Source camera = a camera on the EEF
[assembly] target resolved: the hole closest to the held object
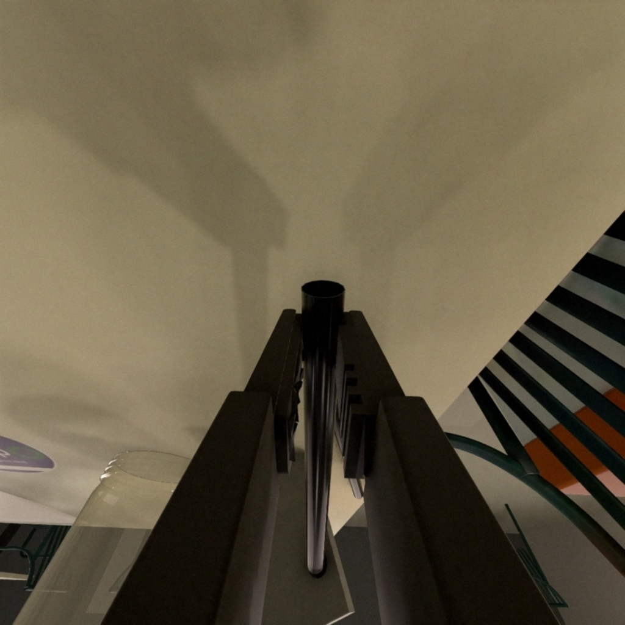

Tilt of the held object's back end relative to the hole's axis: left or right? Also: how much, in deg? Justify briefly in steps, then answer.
Leading end at (315, 561)
50 mm back along its center line: (316, 529)
If it were straight, that would be at (297, 551)
The difference has a component of 18.4 px right
At about 1.77 px/mm, that's 18.4 / 1.77 = 10.4 mm
Its back end leans asin(10.4 / 50) = 12° that way, so its leading end points left
Answer: 12 degrees right

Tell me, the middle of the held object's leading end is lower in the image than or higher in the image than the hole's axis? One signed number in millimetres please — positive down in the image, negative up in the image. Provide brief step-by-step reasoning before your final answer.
Leading end at (315, 561), hole at (316, 562)
Gap along the axis ≈ 1.8 mm
Pushed straight in, it lands at (316, 562)
Its miss has a component of 0.9 px up in the image
Scale that way ≈ 2.15 px/mm
Offset = 0.9 / 2.15 = 0.4 mm
Answer: -0.4

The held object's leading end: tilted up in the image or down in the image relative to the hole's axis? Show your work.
Leading end at (315, 561)
50 mm back along its center line: (316, 529)
If it were straight, that would be at (297, 551)
The difference has a component of 20.9 px up in the image
At about 2.49 px/mm, that's 20.9 / 2.49 = 8.4 mm
Its back end leans asin(8.4 / 50) = 10° that way, so its leading end points down in the image
Answer: Down

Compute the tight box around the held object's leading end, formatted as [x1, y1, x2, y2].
[307, 549, 324, 574]

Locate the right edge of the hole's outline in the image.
(327, 562)

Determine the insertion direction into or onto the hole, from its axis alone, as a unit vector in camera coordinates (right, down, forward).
[0.21, 0.76, 0.62]

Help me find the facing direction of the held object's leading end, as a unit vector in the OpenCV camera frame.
[0.00, 0.87, 0.49]

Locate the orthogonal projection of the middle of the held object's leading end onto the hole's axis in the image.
(316, 562)
